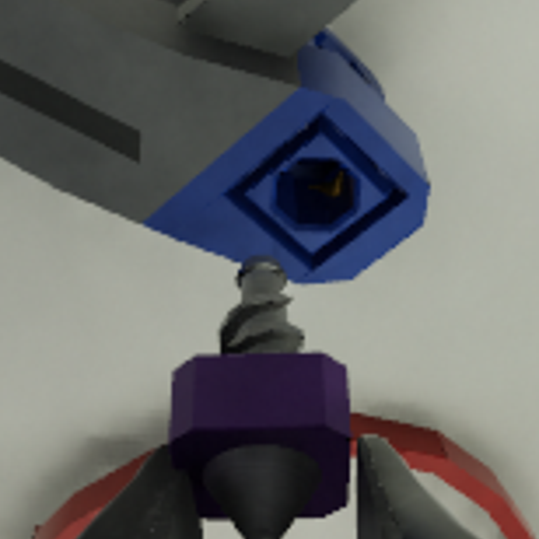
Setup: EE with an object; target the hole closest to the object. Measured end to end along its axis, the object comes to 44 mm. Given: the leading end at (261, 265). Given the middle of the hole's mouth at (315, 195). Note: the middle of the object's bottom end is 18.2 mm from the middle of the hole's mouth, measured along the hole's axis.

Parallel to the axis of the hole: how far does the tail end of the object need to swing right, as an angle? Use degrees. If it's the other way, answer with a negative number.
1

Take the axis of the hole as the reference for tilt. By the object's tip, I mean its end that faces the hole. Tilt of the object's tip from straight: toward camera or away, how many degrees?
Toward, 12°

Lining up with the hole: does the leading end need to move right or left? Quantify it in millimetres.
8.5 mm right

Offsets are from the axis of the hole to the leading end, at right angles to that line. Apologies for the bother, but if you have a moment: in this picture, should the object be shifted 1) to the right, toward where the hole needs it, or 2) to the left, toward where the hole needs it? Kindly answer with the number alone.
1

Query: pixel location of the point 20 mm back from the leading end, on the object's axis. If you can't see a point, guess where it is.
(261, 382)

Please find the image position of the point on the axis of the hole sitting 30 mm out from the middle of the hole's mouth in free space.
(327, 318)

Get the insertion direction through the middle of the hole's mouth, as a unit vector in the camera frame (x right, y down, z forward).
[0.01, -0.57, 0.82]

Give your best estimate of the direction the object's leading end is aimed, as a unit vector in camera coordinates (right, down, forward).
[0.01, -0.73, 0.68]

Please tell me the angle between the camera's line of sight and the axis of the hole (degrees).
32

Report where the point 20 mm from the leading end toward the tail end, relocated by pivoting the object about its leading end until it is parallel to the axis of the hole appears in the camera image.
(262, 359)

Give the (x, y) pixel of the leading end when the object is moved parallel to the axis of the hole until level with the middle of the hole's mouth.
(259, 195)
